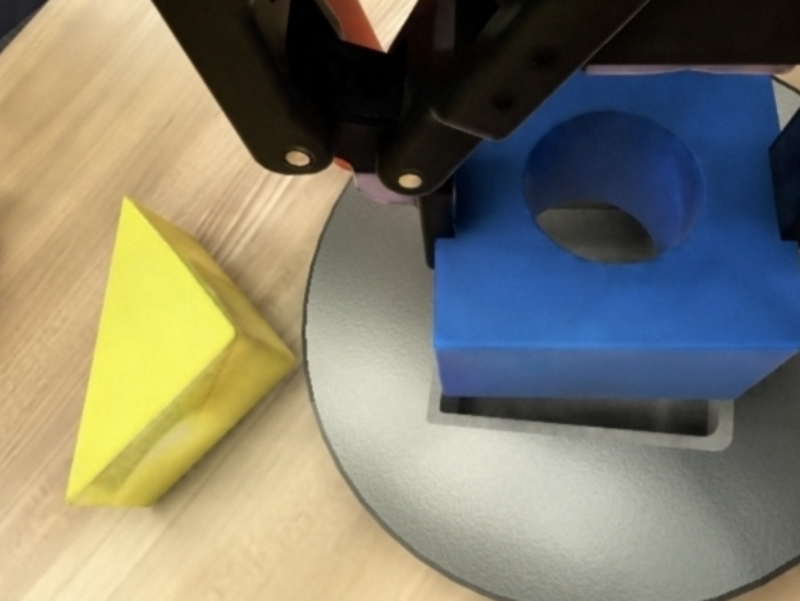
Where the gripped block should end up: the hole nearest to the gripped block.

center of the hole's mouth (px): (582, 293)
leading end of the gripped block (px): (585, 261)
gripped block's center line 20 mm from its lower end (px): (598, 224)
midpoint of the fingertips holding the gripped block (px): (591, 248)
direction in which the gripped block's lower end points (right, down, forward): [0.04, 0.33, 0.94]
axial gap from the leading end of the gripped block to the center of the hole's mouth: 15.3 mm
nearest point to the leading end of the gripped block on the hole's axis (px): (580, 274)
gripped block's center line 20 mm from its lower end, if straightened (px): (582, 229)
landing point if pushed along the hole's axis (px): (587, 281)

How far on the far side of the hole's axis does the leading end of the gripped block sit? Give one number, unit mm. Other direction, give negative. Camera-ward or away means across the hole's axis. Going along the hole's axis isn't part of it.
3.4

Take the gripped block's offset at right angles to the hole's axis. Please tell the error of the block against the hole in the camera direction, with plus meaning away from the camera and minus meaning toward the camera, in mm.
+3.4 mm

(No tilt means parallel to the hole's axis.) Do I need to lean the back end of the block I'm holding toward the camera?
Yes.

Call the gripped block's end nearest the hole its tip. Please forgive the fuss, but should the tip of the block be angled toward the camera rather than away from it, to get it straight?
No

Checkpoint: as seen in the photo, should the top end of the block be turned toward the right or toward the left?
left

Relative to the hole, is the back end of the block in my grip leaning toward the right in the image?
Yes

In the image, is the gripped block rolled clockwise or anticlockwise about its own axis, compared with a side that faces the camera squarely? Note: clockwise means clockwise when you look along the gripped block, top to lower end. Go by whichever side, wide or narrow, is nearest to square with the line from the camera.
anticlockwise

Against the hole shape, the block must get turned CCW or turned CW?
CW

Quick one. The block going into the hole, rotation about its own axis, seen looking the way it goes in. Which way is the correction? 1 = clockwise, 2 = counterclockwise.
1
